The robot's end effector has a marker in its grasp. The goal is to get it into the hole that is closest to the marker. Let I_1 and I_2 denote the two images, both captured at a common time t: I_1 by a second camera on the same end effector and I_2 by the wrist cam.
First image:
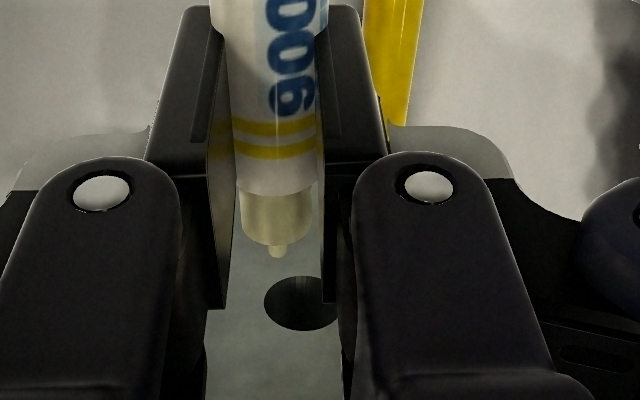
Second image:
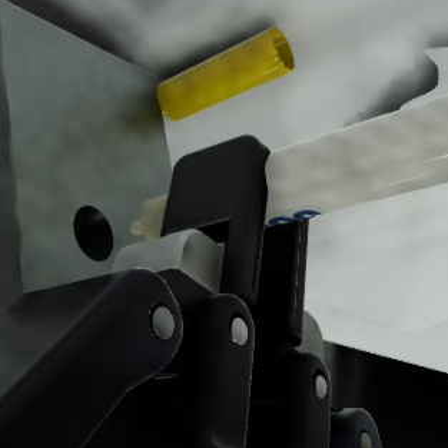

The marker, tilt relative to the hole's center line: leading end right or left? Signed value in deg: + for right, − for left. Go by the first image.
1.2

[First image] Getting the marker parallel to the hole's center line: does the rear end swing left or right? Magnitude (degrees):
1.2 deg right

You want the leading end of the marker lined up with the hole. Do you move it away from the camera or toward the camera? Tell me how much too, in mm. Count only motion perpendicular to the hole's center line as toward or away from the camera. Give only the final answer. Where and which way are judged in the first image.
8.2 mm away

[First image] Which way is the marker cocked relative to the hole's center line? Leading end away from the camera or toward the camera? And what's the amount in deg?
5.4 deg away

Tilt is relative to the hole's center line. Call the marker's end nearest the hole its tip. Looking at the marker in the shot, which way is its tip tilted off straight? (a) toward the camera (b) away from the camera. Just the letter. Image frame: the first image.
b

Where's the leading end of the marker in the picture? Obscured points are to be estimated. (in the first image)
(277, 255)

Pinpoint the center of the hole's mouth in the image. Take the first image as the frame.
(303, 302)

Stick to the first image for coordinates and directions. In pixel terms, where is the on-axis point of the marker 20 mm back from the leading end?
(274, 161)

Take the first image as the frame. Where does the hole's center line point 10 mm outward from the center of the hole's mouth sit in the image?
(304, 263)

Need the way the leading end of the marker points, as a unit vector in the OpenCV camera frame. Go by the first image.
[-0.02, 0.77, 0.64]

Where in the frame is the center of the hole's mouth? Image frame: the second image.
(94, 233)

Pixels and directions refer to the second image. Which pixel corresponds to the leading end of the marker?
(131, 229)

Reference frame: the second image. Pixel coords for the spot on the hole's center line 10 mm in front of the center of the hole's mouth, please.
(121, 222)

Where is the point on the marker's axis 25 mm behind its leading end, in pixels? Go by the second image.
(213, 205)

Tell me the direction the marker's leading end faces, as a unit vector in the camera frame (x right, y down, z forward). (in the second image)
[-0.77, 0.24, 0.59]

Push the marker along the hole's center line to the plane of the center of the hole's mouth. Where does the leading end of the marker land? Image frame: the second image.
(76, 250)

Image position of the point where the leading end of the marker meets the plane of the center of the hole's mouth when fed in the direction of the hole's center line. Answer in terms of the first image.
(277, 331)
